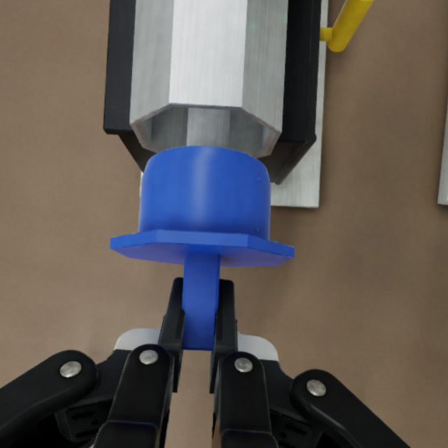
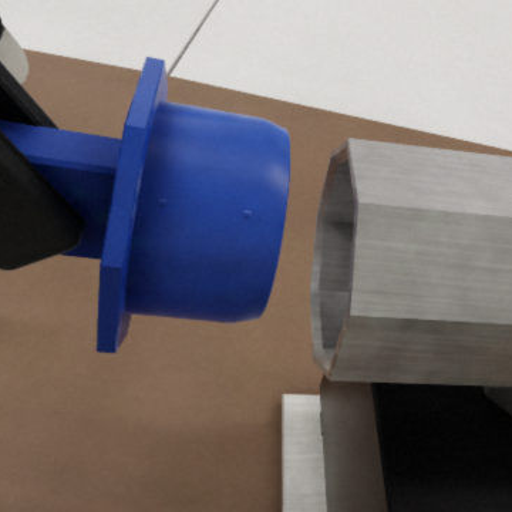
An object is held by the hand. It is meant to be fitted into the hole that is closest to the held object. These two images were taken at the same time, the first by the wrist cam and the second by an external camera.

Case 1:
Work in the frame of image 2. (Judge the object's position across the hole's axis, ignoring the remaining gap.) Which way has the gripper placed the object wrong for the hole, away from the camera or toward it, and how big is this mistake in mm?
Toward the camera, 8.8 mm.
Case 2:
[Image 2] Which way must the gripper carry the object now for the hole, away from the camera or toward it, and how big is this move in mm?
Away from the camera, 8.8 mm.
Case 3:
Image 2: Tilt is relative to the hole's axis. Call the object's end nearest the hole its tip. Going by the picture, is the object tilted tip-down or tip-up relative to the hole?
tip-down
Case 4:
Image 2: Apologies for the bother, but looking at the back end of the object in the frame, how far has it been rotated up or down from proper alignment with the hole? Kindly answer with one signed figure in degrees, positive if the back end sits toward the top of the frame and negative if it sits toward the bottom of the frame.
+3°
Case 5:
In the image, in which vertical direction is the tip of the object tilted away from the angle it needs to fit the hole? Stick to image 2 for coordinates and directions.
Down
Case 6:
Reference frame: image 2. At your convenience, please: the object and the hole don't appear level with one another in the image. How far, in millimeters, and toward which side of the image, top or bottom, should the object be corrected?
Toward the bottom, 7.0 mm
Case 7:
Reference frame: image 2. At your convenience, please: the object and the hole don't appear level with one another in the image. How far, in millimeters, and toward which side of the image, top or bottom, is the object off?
Toward the top, 7.0 mm
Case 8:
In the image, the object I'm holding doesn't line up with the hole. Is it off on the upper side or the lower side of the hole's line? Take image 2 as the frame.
upper
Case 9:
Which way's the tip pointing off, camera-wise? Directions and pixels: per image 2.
Away from the camera.
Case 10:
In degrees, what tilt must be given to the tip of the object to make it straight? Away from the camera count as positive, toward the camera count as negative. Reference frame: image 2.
-3°
